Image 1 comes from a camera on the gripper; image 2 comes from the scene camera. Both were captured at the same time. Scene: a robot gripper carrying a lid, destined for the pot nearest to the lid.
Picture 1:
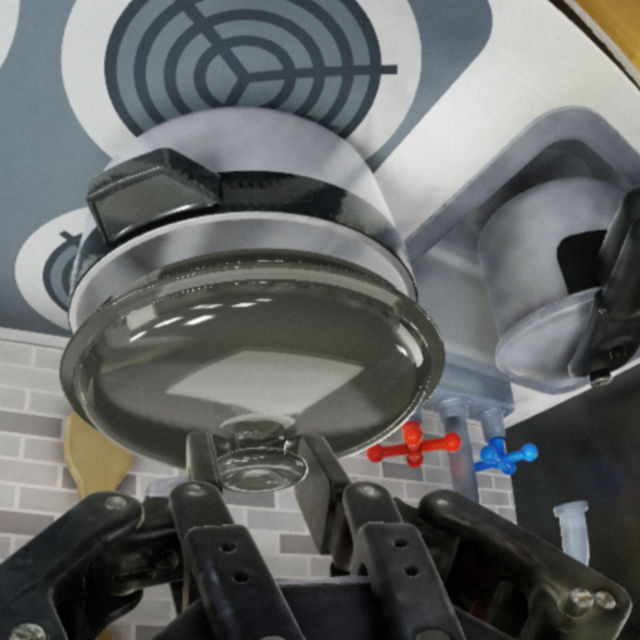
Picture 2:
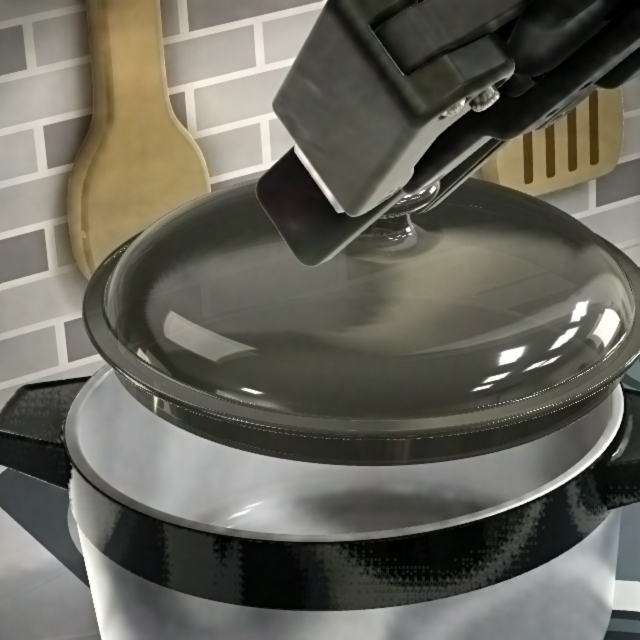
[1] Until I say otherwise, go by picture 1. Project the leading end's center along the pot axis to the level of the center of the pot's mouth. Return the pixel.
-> (249, 319)
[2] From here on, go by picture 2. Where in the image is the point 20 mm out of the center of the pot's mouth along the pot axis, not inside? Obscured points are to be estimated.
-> (338, 320)
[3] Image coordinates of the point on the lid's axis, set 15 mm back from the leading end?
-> (368, 276)
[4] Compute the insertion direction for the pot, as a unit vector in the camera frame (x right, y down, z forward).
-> [0.06, 0.91, 0.40]
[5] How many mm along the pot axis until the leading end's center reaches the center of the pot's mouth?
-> 18.0 mm
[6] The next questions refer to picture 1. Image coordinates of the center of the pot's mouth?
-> (244, 331)
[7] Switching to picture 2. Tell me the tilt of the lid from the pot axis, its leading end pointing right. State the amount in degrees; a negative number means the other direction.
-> -3
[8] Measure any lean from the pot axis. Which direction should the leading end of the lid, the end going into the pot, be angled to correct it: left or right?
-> right
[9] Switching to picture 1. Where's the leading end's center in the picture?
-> (252, 366)
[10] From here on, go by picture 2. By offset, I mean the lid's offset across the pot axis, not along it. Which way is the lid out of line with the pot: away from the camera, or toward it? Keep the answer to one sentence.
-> It is out of line toward the camera.
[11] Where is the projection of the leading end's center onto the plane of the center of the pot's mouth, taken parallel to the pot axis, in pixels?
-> (372, 413)
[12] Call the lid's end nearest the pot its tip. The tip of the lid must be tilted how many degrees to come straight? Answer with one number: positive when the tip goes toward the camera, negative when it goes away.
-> +3°
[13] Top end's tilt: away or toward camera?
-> toward
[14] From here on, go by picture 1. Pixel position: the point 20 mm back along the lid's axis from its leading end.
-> (255, 421)
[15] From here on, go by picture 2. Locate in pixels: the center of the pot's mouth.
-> (343, 403)
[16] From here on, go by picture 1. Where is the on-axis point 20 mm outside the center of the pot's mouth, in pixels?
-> (247, 382)
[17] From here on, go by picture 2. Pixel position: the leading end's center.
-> (368, 338)
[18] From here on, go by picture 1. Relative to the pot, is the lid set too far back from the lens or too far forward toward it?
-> Too far forward toward the lens, 8.4 mm.
